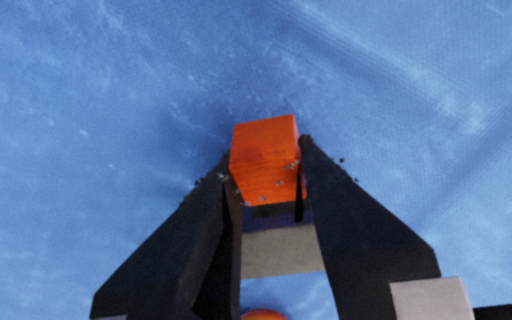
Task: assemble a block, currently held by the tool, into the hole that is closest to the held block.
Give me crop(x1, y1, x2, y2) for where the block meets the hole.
crop(180, 70, 370, 260)
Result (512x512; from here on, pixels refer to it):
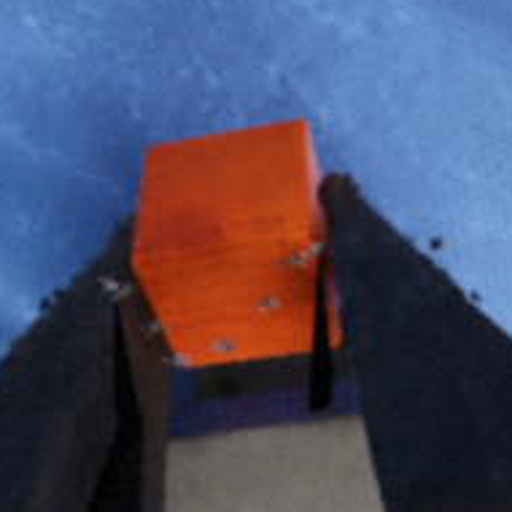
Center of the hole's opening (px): [273, 339]
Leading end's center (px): [260, 298]
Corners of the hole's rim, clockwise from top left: [205, 305], [350, 281], [353, 378], [190, 401]
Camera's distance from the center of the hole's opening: 18.3 cm
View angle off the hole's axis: 53 deg
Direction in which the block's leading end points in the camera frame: [0.26, 0.69, 0.68]
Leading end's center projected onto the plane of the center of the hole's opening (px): [279, 363]
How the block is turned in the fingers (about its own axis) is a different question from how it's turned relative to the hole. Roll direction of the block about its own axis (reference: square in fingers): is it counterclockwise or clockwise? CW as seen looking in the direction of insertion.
Clockwise
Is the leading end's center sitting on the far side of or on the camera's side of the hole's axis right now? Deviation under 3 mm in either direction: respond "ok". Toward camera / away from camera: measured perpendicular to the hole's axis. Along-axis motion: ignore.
Camera's side
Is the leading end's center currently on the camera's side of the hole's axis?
Yes
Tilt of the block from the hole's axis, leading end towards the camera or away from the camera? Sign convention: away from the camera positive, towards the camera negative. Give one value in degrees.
12
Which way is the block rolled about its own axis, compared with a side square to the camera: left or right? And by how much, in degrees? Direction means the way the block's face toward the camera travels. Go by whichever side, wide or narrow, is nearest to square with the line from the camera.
15 deg left
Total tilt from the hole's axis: 13 deg
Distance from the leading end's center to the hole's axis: 7 mm
